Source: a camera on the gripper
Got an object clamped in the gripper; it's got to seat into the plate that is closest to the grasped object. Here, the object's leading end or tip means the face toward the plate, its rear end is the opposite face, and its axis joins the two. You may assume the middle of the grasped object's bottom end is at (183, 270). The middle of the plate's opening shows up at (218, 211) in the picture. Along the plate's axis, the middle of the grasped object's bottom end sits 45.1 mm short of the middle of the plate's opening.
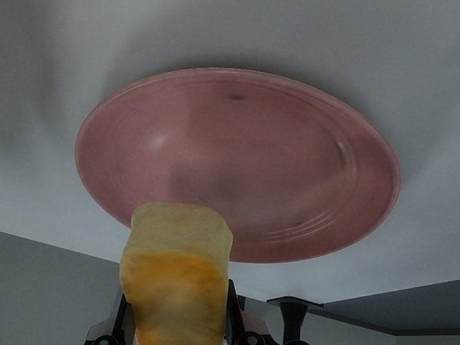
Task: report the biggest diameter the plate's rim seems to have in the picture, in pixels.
315
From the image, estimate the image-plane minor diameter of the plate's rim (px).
179
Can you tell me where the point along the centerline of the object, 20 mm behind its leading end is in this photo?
(176, 293)
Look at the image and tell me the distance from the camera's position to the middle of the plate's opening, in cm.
18.7 cm
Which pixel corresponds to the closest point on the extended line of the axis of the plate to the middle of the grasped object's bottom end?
(207, 271)
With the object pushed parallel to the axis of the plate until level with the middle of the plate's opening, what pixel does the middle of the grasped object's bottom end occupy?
(196, 213)
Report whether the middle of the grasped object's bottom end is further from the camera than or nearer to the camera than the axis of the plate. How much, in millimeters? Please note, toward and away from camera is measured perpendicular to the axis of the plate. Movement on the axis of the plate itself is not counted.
8.9 mm further
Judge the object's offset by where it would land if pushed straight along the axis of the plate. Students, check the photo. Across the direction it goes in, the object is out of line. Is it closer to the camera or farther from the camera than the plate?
Farther
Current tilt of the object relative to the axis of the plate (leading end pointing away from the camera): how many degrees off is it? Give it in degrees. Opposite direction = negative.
27
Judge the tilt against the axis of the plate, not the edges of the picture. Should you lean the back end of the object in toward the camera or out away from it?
away
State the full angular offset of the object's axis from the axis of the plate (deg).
27
